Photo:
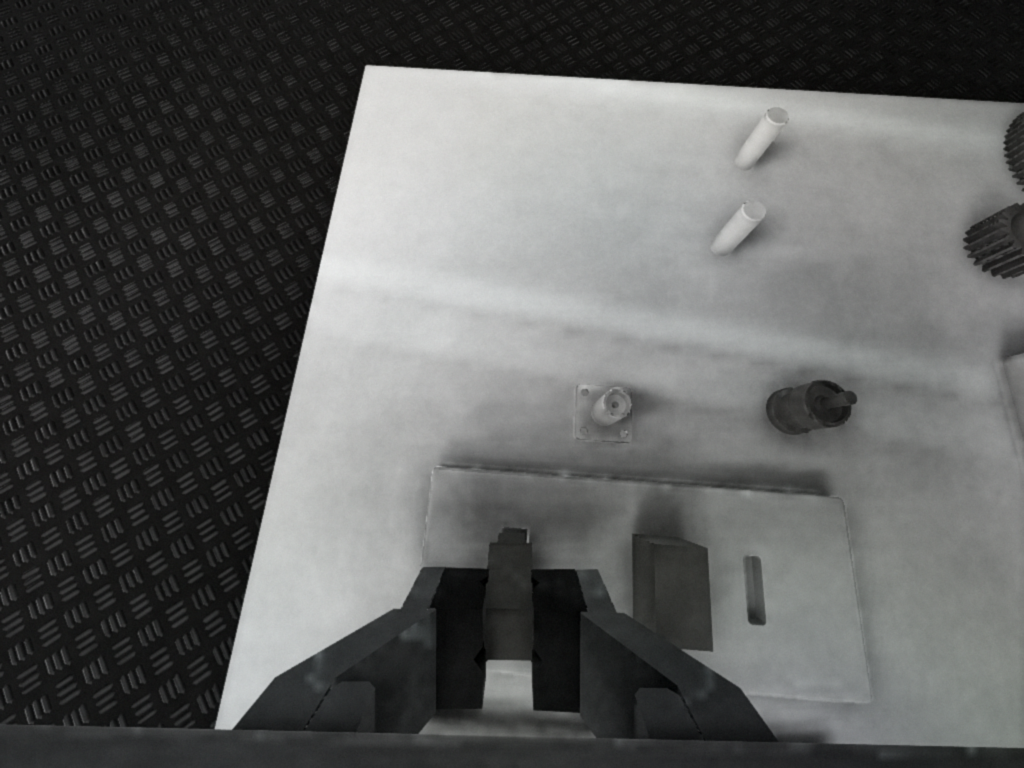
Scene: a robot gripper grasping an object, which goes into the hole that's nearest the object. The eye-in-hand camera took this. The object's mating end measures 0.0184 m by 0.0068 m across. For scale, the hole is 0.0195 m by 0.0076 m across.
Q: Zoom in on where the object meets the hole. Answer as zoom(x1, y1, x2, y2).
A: zoom(410, 430, 610, 630)
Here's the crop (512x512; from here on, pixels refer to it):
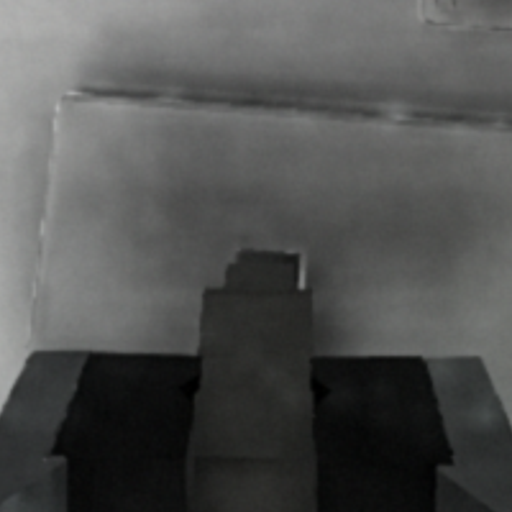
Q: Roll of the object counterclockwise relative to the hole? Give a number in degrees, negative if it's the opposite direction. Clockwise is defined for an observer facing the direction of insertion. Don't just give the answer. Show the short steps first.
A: Across its leading end, its midline runs from (227, 354) to (294, 354)
Matched to the hole, that would run from (227, 351) to (294, 357)
So it's rolled about 4° counterclockwise
=> 4
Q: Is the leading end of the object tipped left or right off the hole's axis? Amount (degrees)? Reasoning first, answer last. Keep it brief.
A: Leading end at (261, 354)
20 mm back along its center line: (254, 476)
If it were straight, that would be at (261, 415)
The difference has a component of 6.6 px left
At about 12.44 px/mm, that's 6.6 / 12.44 = 0.5 mm
Its back end leans asin(0.5 / 20) = 1° that way, so its leading end points right
=> Right, 1°
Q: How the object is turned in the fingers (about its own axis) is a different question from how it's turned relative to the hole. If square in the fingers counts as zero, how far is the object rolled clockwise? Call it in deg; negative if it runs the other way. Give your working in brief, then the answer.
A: Across its leading end, its midline runs from (227, 354) to (294, 354)
Square in the fingers, that would run from (227, 354) to (294, 355)
So it's rolled about 0°
=> 0
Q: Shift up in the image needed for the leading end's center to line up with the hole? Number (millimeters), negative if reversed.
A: -0.3
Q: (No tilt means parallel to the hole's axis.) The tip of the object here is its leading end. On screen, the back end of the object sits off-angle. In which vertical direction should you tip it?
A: Up
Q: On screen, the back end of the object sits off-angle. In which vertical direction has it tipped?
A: Down
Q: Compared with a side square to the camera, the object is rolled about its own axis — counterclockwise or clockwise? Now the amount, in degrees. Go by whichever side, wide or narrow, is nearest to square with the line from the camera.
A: Counterclockwise, 3°
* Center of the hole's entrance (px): (264, 349)
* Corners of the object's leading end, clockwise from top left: (227, 263), (294, 263), (294, 446), (227, 445)
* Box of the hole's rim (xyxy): [221, 247, 306, 456]
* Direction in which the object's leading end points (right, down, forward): [0.02, 0.02, 1.00]
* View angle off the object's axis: 26°
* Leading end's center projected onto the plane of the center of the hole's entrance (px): (261, 346)
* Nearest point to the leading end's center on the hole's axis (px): (265, 357)
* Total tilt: 13°
